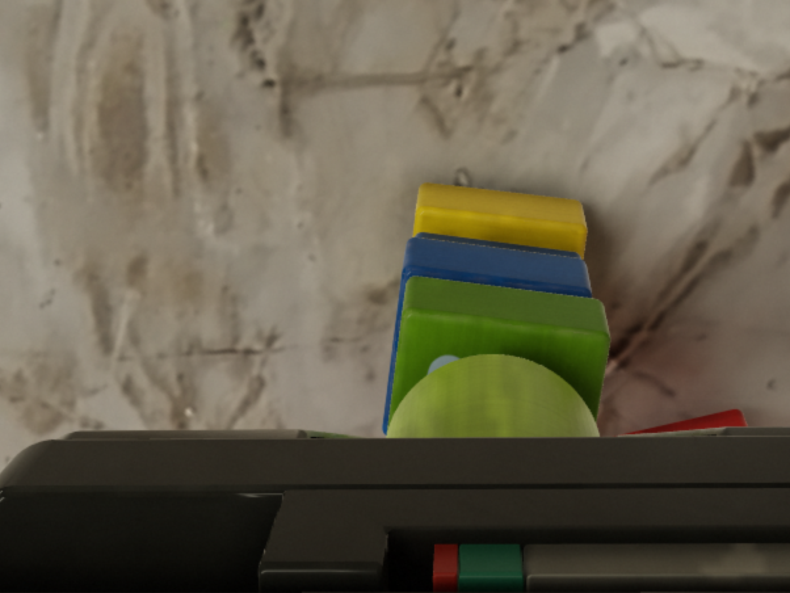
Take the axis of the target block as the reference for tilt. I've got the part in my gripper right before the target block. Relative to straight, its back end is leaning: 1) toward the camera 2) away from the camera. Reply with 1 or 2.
1

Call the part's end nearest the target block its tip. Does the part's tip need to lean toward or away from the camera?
It needs to lean toward the camera.

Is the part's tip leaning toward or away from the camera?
It's leaning away from the camera.
